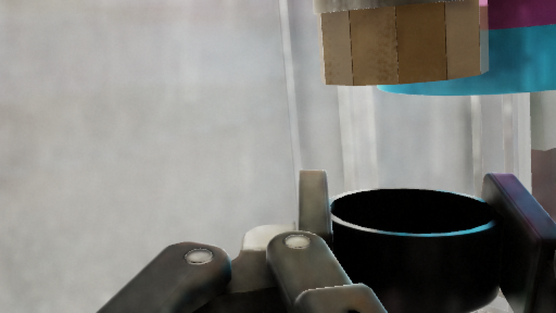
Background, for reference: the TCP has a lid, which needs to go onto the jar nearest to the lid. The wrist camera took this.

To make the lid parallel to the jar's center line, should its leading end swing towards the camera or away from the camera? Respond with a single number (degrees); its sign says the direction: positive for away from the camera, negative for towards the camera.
-1

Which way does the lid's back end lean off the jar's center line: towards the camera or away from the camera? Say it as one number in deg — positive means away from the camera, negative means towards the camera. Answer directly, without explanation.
-1

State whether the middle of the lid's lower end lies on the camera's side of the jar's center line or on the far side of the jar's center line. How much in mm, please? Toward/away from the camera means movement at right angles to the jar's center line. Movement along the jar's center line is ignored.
Hard to tell from this view: somewhere between 7.0 mm to the camera's side and 4.0 mm to the far side. I'd look again from closer, or from another side.

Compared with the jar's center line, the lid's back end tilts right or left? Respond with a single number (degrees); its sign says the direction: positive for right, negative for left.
-4

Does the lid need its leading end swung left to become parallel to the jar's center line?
Yes
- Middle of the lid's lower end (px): (410, 208)
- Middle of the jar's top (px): (403, 76)
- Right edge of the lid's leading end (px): (503, 211)
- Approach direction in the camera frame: [-0.08, -0.97, -0.21]

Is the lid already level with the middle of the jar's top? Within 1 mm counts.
No
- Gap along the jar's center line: 32.3 mm
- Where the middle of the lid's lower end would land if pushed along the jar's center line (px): (404, 75)
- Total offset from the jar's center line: 1.9 mm
